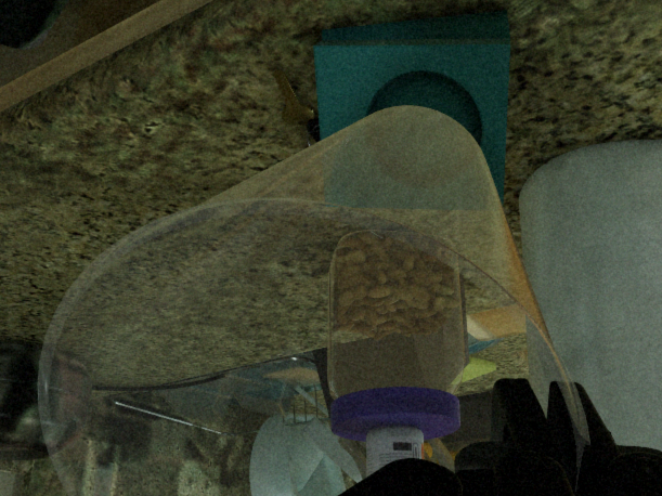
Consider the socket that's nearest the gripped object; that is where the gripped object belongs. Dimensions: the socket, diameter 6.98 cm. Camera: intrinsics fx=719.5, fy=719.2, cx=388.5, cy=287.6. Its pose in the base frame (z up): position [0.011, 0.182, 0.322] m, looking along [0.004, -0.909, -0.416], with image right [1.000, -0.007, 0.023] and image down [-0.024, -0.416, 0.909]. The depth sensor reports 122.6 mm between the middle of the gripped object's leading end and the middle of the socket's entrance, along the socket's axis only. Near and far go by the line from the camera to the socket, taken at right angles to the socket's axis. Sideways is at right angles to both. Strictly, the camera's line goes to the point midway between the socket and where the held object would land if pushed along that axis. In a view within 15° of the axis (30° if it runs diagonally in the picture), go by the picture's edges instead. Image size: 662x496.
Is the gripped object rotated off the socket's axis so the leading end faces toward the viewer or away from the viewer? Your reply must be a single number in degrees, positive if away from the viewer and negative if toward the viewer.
1
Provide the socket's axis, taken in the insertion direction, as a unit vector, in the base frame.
[0.16, -0.61, -0.78]
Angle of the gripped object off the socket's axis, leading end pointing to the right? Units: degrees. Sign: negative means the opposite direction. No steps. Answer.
0
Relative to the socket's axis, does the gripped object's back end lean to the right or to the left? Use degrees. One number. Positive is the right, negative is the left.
0
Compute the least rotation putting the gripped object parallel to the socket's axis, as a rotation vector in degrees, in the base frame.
[1, 0, 0]
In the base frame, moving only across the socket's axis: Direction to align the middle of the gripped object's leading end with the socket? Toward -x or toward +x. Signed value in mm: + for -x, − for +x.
8.5
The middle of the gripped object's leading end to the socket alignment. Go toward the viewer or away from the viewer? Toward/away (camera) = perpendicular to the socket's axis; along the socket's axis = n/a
away
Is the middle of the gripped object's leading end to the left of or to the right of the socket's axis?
right
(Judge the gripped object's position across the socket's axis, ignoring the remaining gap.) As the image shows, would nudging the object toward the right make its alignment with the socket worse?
Yes
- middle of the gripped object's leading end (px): [410, 181]
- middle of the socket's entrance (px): [422, 131]
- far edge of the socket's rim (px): [401, 184]
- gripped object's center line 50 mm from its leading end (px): [394, 224]
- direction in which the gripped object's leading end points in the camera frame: [0.15, -0.45, 0.88]
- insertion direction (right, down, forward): [0.15, -0.46, 0.88]
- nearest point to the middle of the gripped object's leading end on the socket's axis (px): [391, 205]
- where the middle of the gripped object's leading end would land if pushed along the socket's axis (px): [437, 112]
